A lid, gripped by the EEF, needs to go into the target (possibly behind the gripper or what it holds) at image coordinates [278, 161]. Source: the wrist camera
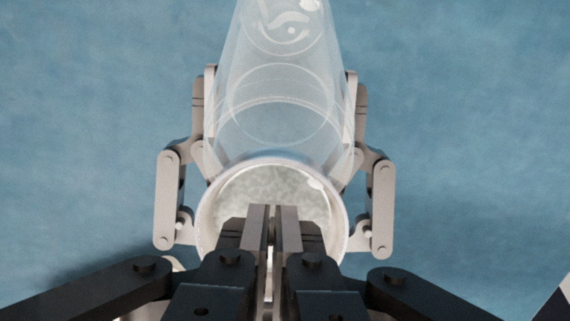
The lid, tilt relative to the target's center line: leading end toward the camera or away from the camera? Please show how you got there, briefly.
Leading end at [272, 208]
30 mm back along its center line: [270, 244]
If it were straight, that would be at [270, 270]
The difference has a component of 22.2 px toward the camera
At about 2.24 px/mm, that's 22.2 / 2.24 = 9.9 mm
Its rear end leans asin(9.9 / 30) = 19° that way, so its leading end points away from the camera
Answer: away
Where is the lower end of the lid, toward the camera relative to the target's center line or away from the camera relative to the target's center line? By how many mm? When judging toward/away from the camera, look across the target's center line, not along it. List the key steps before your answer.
Leading end at [272, 208], target at [278, 161]
Gap along the axis ≈ 25.2 mm
Pushed straight in, it lands at [274, 168]
Its miss has a component of 7.4 px away from the camera
Scale that way ≈ 1.99 px/mm
Offset = 7.4 / 1.99 = 3.7 mm
Answer: away, 3.7 mm
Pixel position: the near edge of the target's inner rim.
[280, 102]
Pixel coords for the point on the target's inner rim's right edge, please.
[344, 163]
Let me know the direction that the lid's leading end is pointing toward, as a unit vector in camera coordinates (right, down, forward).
[0.00, -0.27, 0.96]
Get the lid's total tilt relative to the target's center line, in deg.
19°
